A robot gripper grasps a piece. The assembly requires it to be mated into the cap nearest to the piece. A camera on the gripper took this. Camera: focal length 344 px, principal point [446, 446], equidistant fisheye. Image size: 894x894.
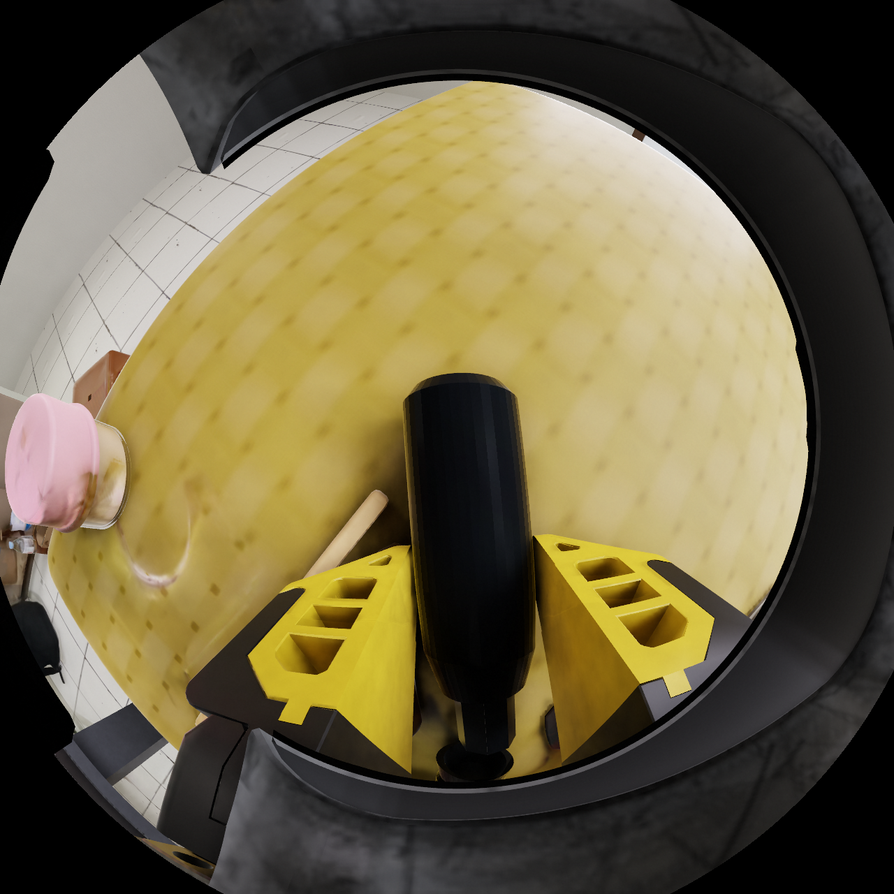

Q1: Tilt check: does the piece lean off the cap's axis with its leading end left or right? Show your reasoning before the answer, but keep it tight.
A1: Leading end at [487, 738]
50 mm back along its center line: [478, 608]
If it were straight, that would be at [510, 607]
The difference has a component of 30.8 px left
At about 3.37 px/mm, that's 30.8 / 3.37 = 9.1 mm
Its rear end leans asin(9.1 / 50) = 10° that way, so its leading end points right
Answer: right
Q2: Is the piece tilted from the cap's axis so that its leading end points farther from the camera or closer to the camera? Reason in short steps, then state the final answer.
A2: If it were straight, the piece would be seen about 53° from end-on
It's seen about 51° from end-on
Its rear end leans 53 - 51 = 2° closer to the camera, so its leading end points farther from the camera
Answer: farther
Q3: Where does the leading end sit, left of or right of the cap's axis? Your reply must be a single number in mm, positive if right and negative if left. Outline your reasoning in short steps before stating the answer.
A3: Leading end at [487, 738], cap at [475, 759]
Gap along the axis ≈ 9.3 mm
Pushed straight in, it lands at [483, 756]
Its miss has a component of 7.1 px right
Scale that way ≈ 2.93 px/mm
Offset = 7.1 / 2.93 = 2.4 mm
Answer: 2.4
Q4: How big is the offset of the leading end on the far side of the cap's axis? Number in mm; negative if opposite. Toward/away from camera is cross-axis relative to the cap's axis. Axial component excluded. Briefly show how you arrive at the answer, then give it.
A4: Leading end at [487, 738], cap at [475, 759]
Gap along the axis ≈ 9.3 mm
Pushed straight in, it lands at [483, 756]
Its miss has a component of 4.1 px farther from the camera
Scale that way ≈ 1.7 px/mm
Offset = 4.1 / 1.7 = 2.4 mm
Answer: 2.4
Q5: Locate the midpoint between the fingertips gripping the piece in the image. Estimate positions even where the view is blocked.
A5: [473, 555]
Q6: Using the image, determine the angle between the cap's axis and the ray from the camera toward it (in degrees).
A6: 49°
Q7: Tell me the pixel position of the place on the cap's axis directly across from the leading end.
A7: [479, 741]
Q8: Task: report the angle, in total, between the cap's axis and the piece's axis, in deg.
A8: 11°
